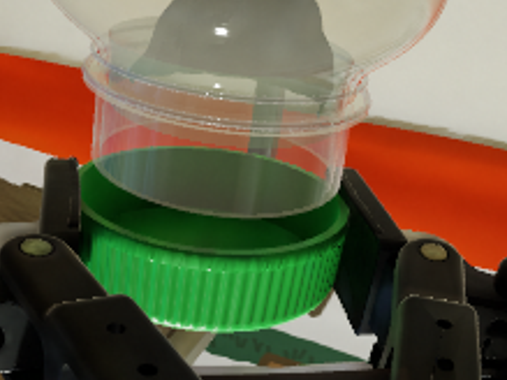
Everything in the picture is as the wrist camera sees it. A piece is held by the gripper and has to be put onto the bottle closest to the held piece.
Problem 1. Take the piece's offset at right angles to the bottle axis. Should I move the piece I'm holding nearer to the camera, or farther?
I should move it nearer.
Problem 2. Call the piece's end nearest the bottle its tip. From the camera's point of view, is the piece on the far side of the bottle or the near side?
The far side
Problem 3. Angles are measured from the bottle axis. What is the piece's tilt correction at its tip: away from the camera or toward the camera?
The tip needs 2.9° toward the camera.
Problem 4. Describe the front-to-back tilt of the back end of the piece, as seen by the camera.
Leaning toward the camera
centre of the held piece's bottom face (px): (209, 191)
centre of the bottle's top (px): (216, 162)
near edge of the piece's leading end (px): (200, 253)
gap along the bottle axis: 8.1 mm
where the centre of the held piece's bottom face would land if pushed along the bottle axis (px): (214, 155)
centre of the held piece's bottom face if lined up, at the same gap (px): (211, 199)
